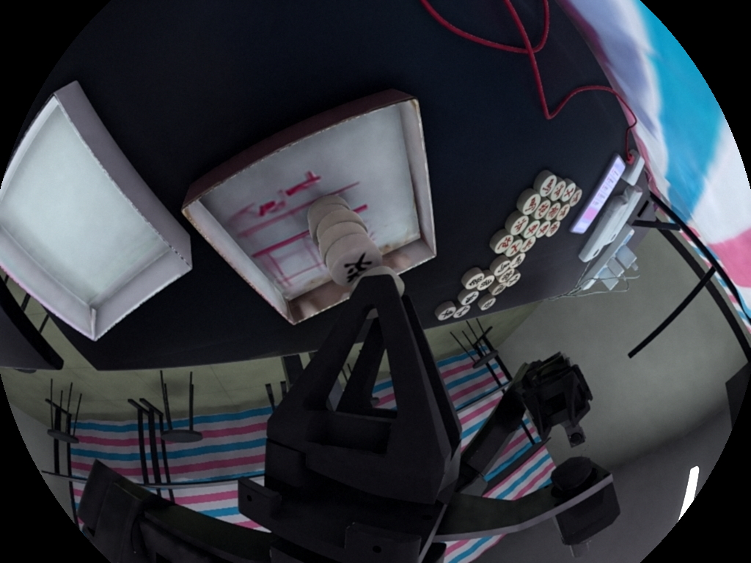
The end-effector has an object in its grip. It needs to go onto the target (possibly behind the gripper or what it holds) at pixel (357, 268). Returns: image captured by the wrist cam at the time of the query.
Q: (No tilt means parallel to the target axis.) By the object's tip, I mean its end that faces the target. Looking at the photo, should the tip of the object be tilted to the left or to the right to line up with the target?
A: To the right.
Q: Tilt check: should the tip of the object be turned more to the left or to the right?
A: right
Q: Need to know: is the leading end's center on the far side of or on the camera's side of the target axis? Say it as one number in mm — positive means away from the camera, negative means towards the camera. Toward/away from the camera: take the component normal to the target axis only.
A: 11
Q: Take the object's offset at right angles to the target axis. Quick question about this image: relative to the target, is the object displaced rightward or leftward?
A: It's displaced rightward.
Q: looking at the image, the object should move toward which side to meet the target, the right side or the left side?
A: the left side
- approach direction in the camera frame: [-0.37, -0.72, 0.59]
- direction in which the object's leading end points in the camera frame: [-0.54, -0.64, 0.54]
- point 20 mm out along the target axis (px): (373, 300)
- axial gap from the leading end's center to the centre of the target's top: 5 mm
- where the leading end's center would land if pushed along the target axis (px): (367, 279)
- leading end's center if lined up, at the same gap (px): (361, 275)
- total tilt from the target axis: 11°
